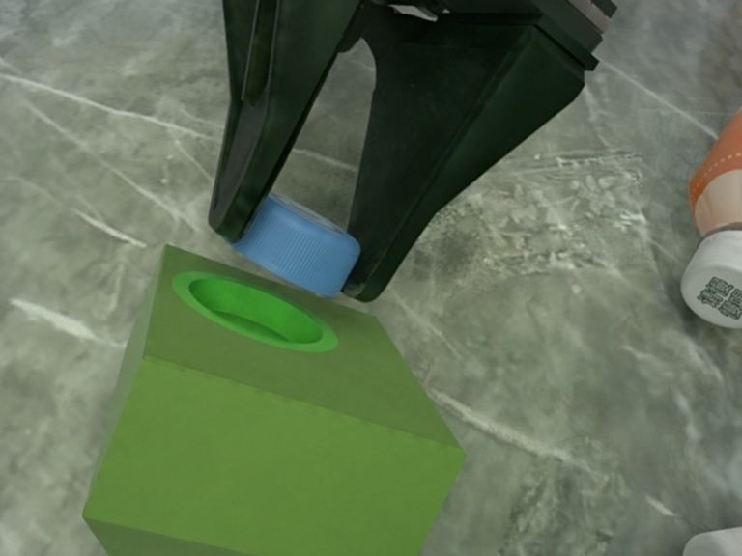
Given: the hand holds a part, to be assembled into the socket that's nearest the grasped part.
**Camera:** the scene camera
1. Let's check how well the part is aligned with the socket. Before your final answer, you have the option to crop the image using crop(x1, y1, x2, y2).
crop(110, 170, 380, 440)
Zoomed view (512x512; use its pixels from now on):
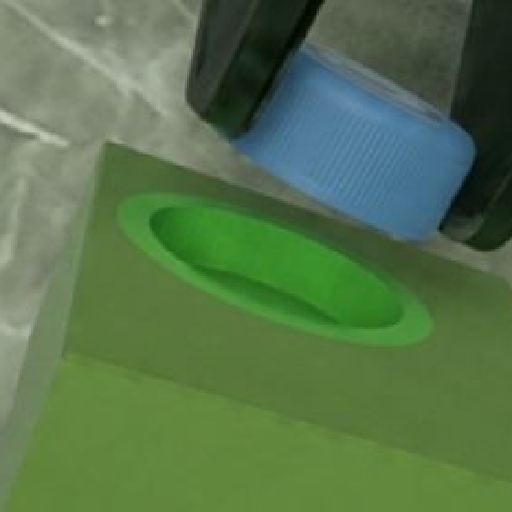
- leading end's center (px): (320, 175)

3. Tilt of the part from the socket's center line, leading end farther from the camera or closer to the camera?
closer
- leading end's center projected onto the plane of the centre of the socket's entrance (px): (288, 253)
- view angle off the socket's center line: 73°
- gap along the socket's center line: 11 mm
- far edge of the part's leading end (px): (327, 157)
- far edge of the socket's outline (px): (293, 232)
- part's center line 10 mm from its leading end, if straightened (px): (349, 105)
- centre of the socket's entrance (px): (279, 264)

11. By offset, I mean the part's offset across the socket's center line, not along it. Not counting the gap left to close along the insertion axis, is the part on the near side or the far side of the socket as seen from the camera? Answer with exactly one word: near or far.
far

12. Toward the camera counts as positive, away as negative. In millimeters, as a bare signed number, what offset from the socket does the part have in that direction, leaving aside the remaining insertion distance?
-6

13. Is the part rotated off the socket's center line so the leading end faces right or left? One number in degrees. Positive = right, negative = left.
-7

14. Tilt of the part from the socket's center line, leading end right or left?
left
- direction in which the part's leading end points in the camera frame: [-0.50, 0.86, 0.12]
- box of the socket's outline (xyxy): [149, 206, 403, 328]
